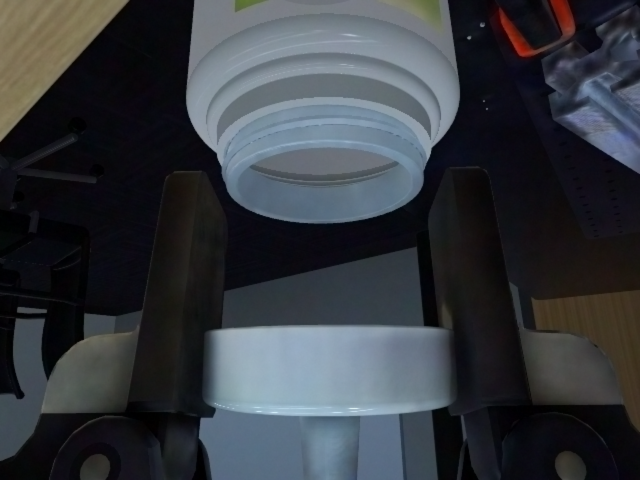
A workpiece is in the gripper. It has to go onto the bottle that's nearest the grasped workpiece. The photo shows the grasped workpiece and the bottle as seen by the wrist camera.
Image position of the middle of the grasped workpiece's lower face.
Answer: (328, 331)

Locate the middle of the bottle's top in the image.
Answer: (324, 191)

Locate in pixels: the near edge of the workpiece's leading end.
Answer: (328, 324)

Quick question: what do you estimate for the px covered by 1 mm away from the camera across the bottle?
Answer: 2.4

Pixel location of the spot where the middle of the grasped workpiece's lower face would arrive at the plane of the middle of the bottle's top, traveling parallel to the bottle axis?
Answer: (325, 199)

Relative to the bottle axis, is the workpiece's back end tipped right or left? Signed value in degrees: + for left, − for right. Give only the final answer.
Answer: 1

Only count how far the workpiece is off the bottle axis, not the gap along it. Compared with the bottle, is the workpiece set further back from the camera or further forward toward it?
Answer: Further back

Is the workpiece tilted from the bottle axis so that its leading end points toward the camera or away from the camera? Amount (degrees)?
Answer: toward, 4 degrees

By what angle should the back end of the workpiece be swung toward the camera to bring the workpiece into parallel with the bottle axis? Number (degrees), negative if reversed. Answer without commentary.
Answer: 4

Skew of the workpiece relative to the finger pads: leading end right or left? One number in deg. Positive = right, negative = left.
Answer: 0
